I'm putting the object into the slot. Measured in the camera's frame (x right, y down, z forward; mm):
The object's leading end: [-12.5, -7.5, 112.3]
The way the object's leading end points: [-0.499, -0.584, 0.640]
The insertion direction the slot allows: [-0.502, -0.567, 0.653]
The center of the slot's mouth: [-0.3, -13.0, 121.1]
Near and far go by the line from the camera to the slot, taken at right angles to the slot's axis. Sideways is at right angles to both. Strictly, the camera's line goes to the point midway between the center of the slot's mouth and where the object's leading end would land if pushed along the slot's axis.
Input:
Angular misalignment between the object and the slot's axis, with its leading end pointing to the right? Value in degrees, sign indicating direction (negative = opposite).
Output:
+1

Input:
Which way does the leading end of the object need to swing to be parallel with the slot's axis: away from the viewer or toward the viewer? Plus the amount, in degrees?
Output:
Away, 1°

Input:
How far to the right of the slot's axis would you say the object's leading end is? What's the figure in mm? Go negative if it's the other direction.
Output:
-13

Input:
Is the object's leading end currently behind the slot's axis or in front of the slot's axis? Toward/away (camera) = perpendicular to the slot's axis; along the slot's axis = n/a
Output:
In front
